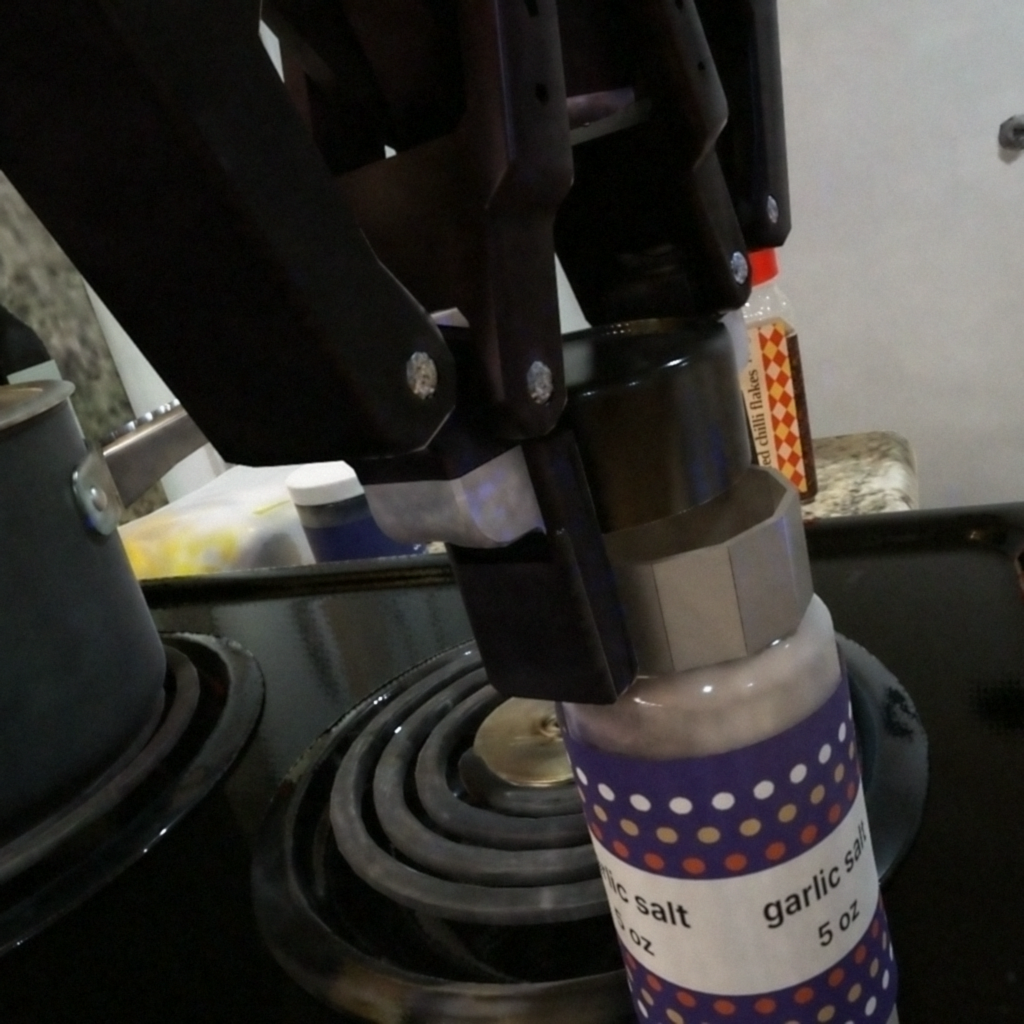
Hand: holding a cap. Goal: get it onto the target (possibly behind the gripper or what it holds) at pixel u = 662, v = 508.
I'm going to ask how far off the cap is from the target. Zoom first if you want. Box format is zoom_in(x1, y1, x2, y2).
zoom_in(390, 170, 950, 730)
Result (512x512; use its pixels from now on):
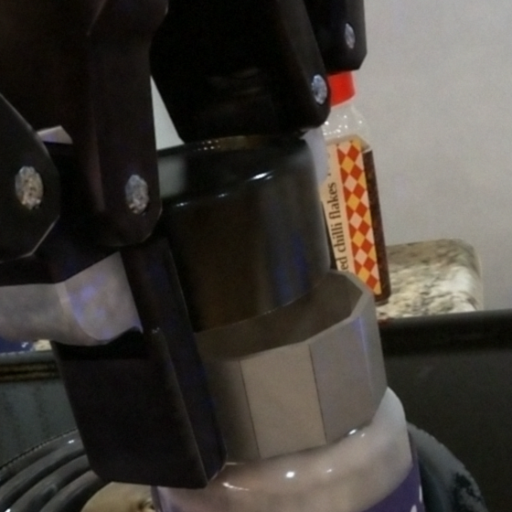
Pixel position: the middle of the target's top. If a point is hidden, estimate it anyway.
(248, 309)
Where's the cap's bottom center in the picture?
(193, 290)
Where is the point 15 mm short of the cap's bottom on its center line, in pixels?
(175, 203)
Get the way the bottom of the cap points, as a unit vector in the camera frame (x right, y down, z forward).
[0.23, 0.91, 0.34]
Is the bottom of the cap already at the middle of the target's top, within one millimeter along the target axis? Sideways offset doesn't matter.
no
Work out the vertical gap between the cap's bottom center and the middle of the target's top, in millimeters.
5
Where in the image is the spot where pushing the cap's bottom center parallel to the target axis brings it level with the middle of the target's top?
(199, 314)
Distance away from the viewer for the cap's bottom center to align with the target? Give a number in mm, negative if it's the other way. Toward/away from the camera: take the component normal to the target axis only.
-2
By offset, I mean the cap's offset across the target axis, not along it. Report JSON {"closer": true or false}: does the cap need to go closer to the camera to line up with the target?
{"closer": true}
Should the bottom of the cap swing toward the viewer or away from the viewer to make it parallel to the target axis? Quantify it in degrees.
0.9° toward
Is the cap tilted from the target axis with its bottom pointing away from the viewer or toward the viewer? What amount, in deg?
0.9° away
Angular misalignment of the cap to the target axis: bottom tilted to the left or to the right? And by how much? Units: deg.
0.5° left
